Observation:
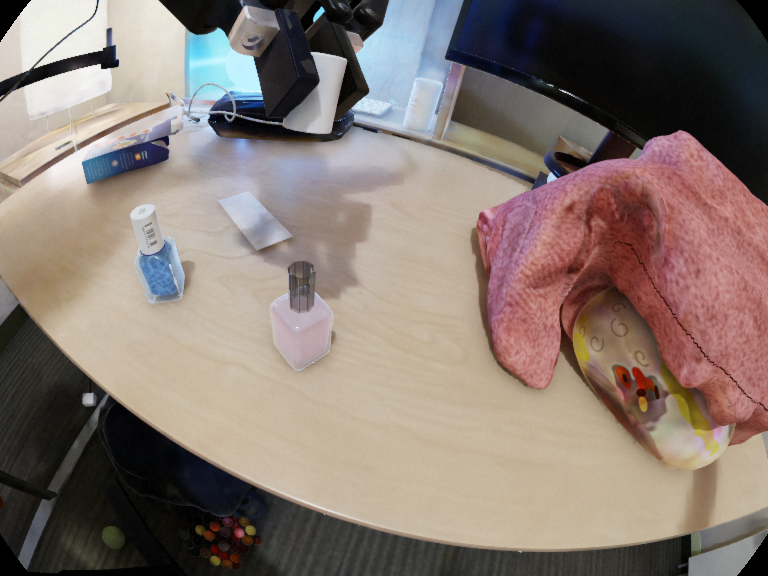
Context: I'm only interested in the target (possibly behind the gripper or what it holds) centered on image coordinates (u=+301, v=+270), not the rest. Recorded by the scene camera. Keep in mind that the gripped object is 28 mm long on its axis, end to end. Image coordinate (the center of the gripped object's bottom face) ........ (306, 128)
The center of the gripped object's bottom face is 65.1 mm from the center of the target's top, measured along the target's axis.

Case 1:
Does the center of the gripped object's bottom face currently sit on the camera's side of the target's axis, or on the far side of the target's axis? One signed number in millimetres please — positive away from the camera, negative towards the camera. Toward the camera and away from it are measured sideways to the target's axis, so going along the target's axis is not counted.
4.3
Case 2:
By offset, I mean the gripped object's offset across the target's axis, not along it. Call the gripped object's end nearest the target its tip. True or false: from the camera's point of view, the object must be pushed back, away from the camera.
False
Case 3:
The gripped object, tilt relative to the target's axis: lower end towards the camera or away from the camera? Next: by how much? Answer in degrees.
towards, 8 degrees
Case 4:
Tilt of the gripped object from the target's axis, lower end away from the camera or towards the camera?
towards
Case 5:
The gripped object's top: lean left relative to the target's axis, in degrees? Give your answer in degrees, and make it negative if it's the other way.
-5
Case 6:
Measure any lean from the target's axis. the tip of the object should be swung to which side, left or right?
right
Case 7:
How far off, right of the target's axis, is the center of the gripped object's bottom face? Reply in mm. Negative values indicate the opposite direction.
-0.9
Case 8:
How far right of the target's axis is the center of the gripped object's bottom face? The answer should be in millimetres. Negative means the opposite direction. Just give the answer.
-0.9
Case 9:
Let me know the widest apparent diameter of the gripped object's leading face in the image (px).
49 px
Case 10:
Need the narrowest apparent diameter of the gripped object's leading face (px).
8 px
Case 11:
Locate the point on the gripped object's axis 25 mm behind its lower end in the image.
(321, 61)
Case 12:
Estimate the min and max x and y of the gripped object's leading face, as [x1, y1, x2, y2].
[282, 123, 331, 134]
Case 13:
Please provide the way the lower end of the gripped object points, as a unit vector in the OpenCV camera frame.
[-0.25, 0.78, 0.57]
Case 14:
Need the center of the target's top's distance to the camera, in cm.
14.7 cm
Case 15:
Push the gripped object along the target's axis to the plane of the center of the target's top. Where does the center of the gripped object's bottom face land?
(299, 263)
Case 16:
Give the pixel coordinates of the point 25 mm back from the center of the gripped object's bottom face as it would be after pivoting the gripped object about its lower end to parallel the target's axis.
(314, 61)
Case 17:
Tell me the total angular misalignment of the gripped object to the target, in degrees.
9 degrees
